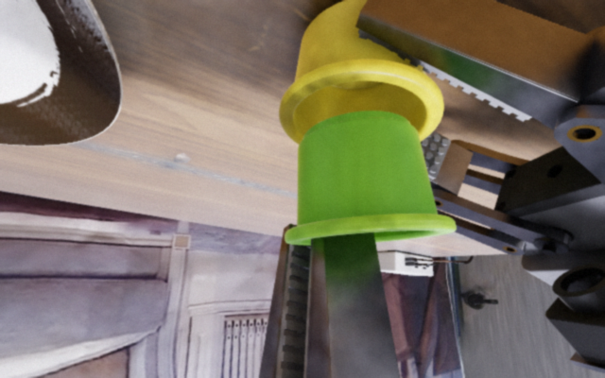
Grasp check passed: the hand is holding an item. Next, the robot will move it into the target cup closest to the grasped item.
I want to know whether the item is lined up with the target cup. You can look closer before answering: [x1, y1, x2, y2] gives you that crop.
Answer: [240, 0, 520, 280]
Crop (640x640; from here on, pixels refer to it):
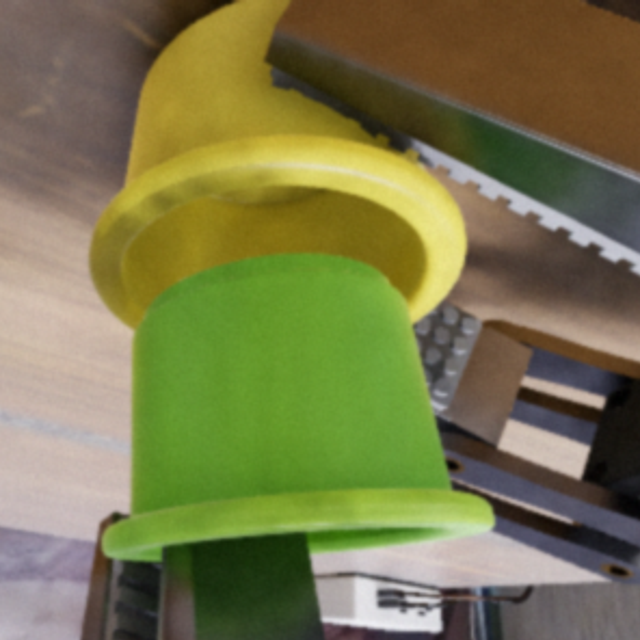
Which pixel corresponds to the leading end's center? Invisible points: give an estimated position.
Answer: [262, 315]
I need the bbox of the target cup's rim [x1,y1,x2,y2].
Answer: [118, 189, 426, 354]
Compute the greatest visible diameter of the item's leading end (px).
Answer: 252
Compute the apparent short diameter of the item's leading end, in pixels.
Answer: 102
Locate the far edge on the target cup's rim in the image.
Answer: [265, 355]
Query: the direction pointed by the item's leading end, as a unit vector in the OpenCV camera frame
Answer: [-0.05, -0.97, 0.25]
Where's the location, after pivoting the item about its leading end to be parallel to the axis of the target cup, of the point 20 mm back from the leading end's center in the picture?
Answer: [261, 442]
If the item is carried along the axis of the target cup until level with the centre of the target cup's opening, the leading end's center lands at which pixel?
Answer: [263, 287]
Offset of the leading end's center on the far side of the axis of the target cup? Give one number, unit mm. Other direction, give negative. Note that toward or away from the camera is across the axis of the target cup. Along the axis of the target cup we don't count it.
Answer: -0.6
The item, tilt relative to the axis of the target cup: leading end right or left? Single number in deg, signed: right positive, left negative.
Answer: -6.4
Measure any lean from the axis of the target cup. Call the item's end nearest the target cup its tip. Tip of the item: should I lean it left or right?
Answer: Right.
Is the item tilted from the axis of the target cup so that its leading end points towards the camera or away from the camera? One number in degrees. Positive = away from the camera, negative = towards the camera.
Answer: -5.2
